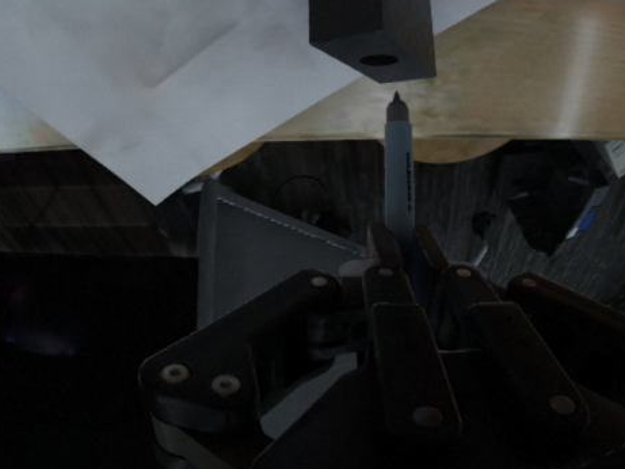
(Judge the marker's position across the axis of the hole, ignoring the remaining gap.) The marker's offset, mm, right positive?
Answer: 6.4 mm
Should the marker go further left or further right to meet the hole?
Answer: left
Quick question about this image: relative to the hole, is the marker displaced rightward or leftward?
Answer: It's displaced rightward.
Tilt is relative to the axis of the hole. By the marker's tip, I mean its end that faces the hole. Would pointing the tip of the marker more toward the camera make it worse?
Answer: No
